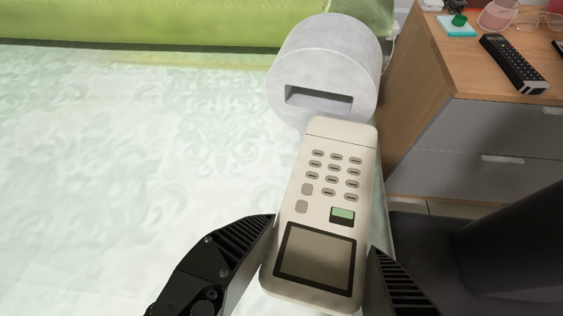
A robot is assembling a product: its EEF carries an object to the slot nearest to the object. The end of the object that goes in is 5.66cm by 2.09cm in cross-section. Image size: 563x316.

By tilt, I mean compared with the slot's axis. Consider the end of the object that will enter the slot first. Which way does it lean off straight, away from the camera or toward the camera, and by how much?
Away from the camera, 5°

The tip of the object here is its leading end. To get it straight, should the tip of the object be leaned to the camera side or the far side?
Lean it 5° to the camera side.

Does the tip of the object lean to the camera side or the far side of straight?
It leans to the far side, by 5°.

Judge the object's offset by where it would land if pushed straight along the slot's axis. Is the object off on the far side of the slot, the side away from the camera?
Yes

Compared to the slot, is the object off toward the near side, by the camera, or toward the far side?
Toward the far side, 15 mm.

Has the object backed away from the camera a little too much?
Yes

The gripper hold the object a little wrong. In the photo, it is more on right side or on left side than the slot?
Right side

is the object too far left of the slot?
no
